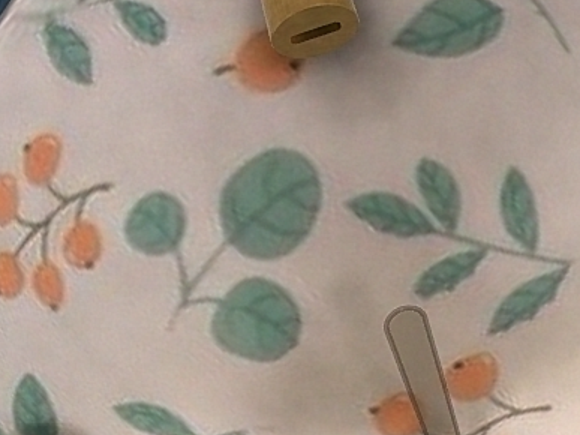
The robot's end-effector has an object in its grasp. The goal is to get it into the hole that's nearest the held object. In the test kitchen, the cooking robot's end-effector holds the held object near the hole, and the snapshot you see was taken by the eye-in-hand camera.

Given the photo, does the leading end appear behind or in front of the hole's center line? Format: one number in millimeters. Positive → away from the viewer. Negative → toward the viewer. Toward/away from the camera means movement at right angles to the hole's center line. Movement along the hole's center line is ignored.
6.6
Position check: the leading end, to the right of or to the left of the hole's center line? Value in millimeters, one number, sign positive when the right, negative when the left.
0.8
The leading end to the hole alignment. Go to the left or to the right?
Left
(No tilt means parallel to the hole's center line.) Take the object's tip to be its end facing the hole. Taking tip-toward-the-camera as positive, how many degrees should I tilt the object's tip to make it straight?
-33 degrees
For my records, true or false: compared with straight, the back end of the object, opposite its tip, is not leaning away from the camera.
False
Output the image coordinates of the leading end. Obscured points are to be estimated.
[400, 307]
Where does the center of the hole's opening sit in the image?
[315, 33]
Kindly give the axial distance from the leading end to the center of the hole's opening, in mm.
72.2 mm
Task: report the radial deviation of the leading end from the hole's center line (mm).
6.6 mm
